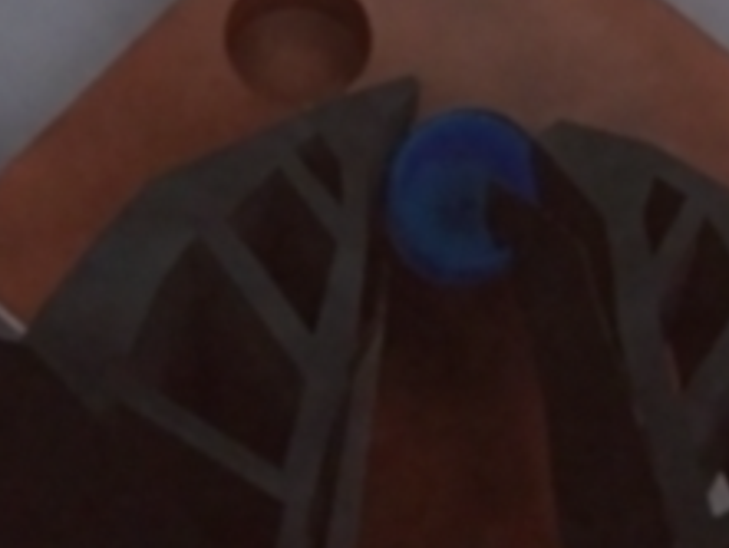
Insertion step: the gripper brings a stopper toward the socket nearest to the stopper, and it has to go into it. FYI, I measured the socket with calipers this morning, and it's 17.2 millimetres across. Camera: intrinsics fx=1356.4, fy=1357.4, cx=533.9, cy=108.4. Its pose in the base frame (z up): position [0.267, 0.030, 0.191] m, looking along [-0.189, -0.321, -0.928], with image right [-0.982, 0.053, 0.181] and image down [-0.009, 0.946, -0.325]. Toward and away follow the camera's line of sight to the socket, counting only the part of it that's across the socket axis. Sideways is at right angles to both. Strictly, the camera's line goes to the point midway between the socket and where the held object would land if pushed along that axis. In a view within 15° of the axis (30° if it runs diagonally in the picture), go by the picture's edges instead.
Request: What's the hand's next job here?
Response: Shift the stopper 8.4 mm farther from the camera. Then slide it straight in.
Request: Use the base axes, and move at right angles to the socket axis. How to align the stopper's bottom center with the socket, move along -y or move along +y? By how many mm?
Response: -y, 7.4 mm
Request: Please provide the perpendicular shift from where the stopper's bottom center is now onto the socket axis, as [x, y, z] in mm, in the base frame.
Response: [-3.9, -7.4, 0.0]
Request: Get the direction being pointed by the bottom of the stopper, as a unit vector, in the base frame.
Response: [0.01, 0.01, -1.00]
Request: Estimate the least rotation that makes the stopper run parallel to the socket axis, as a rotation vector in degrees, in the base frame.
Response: [0, 0, 0]
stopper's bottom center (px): (446, 236)
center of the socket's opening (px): (474, 178)
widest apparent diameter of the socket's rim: 148 px
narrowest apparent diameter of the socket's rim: 140 px
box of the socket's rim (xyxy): [401, 108, 547, 250]
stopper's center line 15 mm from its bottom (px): (464, 200)
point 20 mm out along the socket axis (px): (502, 124)
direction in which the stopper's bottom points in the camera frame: [-0.19, 0.33, 0.92]
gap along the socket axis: 2.3 mm
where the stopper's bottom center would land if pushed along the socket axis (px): (443, 241)
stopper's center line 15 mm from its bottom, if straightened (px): (463, 201)
